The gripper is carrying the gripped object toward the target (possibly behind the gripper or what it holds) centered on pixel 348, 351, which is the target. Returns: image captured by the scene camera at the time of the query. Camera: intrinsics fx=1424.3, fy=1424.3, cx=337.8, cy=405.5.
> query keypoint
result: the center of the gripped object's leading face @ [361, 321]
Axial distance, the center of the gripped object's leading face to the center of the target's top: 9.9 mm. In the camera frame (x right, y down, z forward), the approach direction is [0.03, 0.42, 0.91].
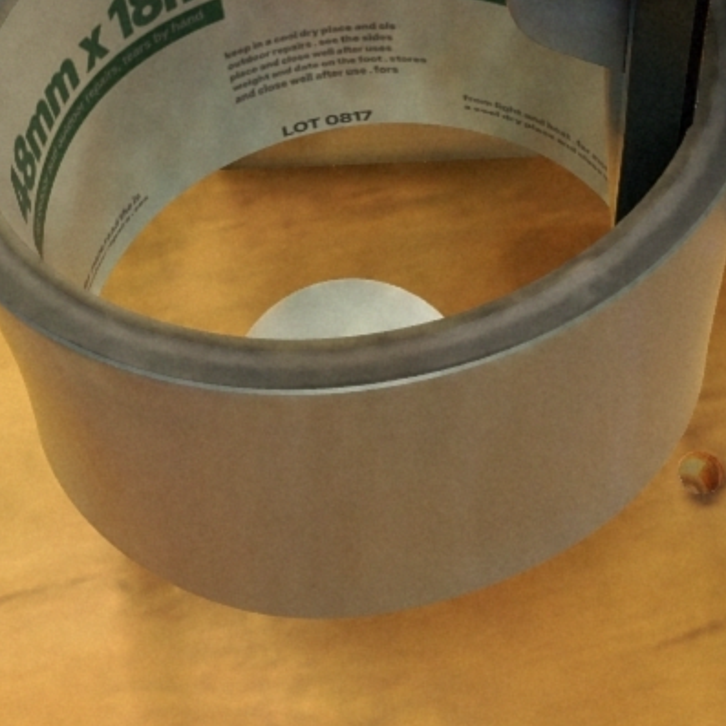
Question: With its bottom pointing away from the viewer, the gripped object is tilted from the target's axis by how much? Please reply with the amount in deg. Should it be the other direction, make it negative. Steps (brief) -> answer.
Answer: Bottom at [361, 321]
30 mm back along its center line: [340, 165]
If it were straight, that would be at [356, 201]
The difference has a component of 39.1 px away from the viewer
At about 7.11 px/mm, that's 39.1 / 7.11 = 5.5 mm
Its upper end leans asin(5.5 / 30) = 11° that way, so its bottom points toward the viewer
=> -11
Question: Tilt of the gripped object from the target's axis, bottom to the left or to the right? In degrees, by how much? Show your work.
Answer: Bottom at [361, 321]
30 mm back along its center line: [340, 165]
If it were straight, that would be at [356, 201]
The difference has a component of 14.9 px to the left
At about 8.42 px/mm, that's 14.9 / 8.42 = 1.8 mm
Its upper end leans asin(1.8 / 30) = 3° that way, so its bottom points to the right
=> 3 degrees right
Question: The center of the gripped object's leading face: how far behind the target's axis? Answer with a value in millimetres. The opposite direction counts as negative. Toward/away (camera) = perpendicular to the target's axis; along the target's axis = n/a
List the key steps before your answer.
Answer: Bottom at [361, 321], target at [348, 351]
Gap along the axis ≈ 9.9 mm
Pushed straight on, it lands at [362, 353]
Its miss has a component of 3.2 px toward the viewer
Scale that way ≈ 6.23 px/mm
Offset = 3.2 / 6.23 = 0.5 mm
=> -0.5
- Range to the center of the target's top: 20.5 cm
